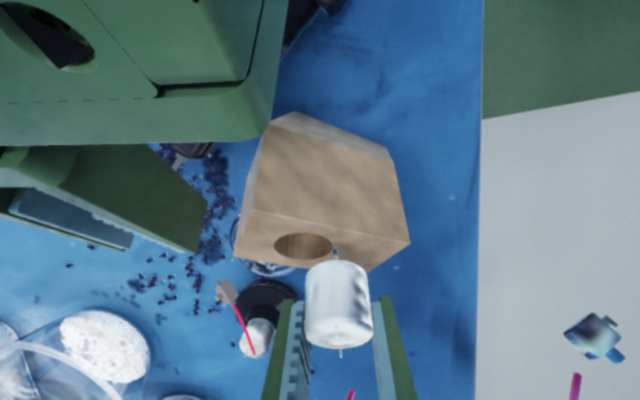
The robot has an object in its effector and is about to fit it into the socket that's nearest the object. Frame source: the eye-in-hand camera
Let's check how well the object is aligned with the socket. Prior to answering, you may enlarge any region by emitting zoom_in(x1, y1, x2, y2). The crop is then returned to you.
zoom_in(210, 140, 470, 400)
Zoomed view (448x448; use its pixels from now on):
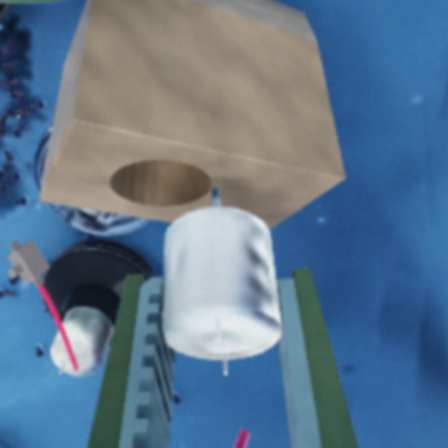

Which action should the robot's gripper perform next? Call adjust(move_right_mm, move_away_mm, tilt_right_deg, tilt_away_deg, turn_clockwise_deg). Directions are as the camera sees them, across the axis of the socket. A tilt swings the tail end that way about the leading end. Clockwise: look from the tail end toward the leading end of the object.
adjust(-13.9, 5.3, 1, 11, 0)

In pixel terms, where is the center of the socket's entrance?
[161, 185]

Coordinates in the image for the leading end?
[215, 189]

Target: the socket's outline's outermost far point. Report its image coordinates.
[163, 206]

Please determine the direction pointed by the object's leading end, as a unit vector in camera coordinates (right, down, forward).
[0.01, -0.69, 0.73]

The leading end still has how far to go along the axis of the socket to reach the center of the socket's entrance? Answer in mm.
3.8 mm

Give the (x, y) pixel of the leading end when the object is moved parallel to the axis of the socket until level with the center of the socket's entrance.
[214, 175]

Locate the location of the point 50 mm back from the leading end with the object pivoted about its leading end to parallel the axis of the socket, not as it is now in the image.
[224, 430]
